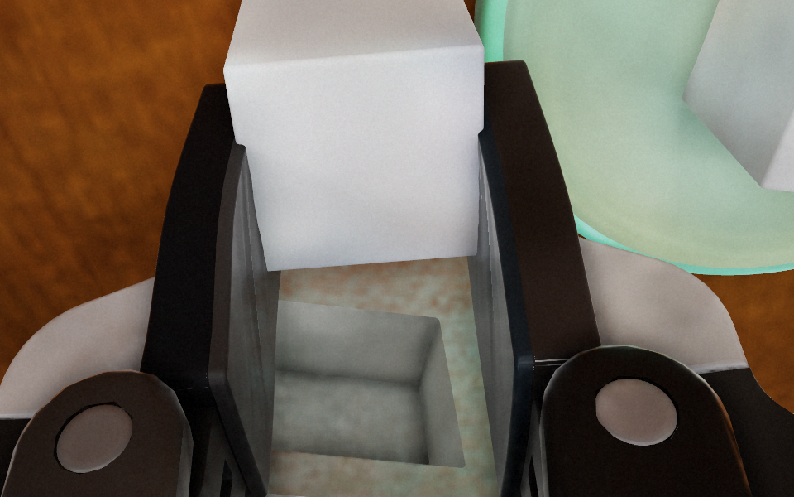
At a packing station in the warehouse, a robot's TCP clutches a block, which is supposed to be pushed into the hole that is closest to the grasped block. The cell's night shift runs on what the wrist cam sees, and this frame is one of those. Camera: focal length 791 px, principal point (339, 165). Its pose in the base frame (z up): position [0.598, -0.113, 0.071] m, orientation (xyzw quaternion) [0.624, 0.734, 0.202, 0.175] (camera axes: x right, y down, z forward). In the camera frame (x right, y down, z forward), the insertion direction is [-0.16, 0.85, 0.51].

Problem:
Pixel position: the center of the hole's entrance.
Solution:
(354, 375)
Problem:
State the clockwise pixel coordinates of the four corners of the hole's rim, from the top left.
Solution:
(261, 298), (439, 317), (466, 468), (246, 447)
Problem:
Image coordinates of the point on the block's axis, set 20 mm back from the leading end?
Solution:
(352, 48)
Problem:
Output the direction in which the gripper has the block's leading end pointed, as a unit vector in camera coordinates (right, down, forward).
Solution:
[0.09, 0.85, 0.52]
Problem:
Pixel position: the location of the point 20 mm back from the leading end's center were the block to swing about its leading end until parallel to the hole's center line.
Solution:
(397, 50)
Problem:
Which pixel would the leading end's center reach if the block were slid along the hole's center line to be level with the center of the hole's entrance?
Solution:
(336, 335)
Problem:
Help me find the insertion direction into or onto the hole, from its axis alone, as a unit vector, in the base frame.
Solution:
[1.00, 0.00, 0.00]
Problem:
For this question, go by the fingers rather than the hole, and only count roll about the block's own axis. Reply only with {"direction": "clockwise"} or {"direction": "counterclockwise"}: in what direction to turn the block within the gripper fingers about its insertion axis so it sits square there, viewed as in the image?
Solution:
{"direction": "clockwise"}
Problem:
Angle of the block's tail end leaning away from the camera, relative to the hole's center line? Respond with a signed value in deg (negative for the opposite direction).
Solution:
-2
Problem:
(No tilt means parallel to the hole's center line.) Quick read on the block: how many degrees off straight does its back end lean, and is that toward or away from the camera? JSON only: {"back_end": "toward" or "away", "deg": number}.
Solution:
{"back_end": "toward", "deg": 2}
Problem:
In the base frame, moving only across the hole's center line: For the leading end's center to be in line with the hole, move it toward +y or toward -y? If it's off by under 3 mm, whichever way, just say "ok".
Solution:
ok
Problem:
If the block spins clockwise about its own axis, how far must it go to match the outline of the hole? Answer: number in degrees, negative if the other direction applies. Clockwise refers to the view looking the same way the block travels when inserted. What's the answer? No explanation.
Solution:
0
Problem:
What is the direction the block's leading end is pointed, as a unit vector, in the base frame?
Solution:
[0.97, 0.24, 0.00]
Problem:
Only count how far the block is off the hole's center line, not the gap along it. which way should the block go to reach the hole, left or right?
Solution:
right
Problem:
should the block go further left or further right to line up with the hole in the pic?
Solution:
further right
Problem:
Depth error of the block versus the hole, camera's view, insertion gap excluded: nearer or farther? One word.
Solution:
farther
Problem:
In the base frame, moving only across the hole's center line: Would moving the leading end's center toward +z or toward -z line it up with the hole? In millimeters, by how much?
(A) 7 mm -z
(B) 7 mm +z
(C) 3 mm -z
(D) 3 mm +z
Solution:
B
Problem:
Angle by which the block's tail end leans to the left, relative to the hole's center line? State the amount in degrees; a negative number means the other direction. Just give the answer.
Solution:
14
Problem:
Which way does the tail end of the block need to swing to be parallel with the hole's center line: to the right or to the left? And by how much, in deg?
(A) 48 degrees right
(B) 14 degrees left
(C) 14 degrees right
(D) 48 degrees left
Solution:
C
